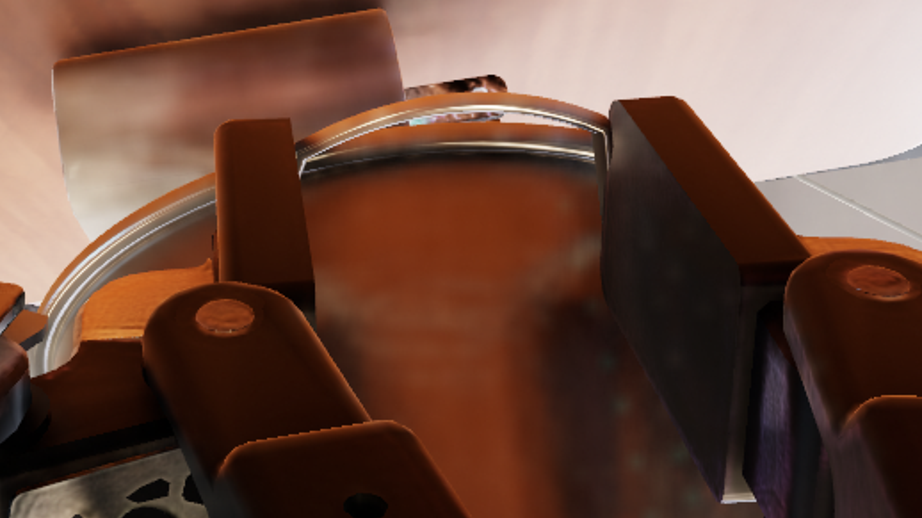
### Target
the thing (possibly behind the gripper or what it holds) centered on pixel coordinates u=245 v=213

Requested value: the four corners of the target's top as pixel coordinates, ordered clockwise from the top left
(67, 214), (416, 160), (406, 212), (96, 260)

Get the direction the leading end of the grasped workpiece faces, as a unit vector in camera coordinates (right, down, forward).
[-0.04, -0.80, 0.60]

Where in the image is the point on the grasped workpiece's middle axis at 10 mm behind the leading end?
(409, 410)

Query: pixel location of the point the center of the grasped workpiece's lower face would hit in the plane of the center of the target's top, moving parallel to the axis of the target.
(366, 164)

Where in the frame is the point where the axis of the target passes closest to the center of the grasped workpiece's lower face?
(271, 377)

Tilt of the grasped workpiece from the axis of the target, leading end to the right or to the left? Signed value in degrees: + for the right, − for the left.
+2

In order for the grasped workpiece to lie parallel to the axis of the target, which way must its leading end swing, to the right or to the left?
Left

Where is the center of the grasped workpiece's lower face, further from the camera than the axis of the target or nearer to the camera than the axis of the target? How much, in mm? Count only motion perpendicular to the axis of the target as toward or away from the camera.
Nearer, 16.4 mm

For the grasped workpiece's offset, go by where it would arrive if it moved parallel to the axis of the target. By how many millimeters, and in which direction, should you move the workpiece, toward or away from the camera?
16.4 mm away from the camera

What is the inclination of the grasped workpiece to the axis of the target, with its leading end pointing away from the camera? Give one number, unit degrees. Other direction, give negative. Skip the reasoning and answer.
+19

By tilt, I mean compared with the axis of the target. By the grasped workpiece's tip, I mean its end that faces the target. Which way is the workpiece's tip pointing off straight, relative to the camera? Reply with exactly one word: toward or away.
away

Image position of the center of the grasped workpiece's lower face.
(398, 339)

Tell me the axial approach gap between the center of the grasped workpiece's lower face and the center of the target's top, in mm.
23.9 mm
